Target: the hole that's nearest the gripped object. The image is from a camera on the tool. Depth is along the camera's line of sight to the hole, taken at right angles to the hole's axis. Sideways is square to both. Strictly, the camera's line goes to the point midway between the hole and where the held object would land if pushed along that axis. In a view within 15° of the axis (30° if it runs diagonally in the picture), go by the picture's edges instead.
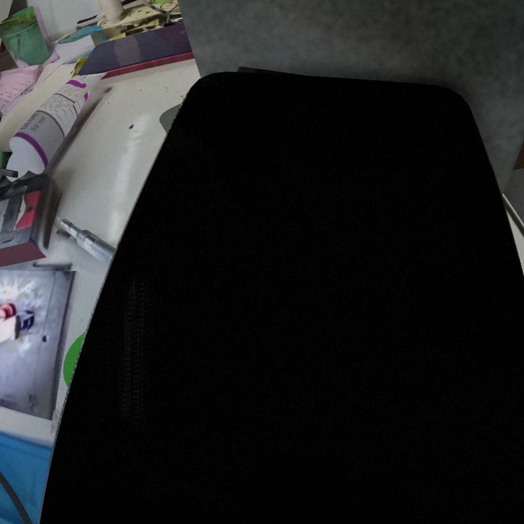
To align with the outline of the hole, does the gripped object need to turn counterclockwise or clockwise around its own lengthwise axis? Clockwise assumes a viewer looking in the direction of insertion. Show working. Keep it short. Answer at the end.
Across its leading end, its midline runs from (212, 79) to (447, 94)
Matched to the hole, that would run from (215, 91) to (450, 81)
So it's rolled about 8° clockwise
So: Counterclockwise
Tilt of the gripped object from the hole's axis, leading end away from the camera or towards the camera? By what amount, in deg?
8° away
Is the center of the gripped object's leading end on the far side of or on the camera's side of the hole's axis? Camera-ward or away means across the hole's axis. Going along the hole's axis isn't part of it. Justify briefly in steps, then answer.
Leading end at (330, 85), hole at (342, 93)
Gap along the axis ≈ 10.6 mm
Pushed straight in, it lands at (343, 65)
Its miss has a component of 24.7 px towards the camera
Scale that way ≈ 2.54 px/mm
Offset = 24.7 / 2.54 = 9.7 mm
So: Camera's side
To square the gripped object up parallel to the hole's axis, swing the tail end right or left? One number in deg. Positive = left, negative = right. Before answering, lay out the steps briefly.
Leading end at (330, 85)
50 mm back along its center line: (322, 251)
If it were straight, that would be at (237, 235)
The difference has a component of 79.6 px right
At about 5.42 px/mm, that's 79.6 / 5.42 = 14.7 mm
Its tail end leans asin(14.7 / 50) = 17° that way, so its leading end points left
So: +17
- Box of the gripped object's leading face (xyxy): [214, 68, 449, 103]
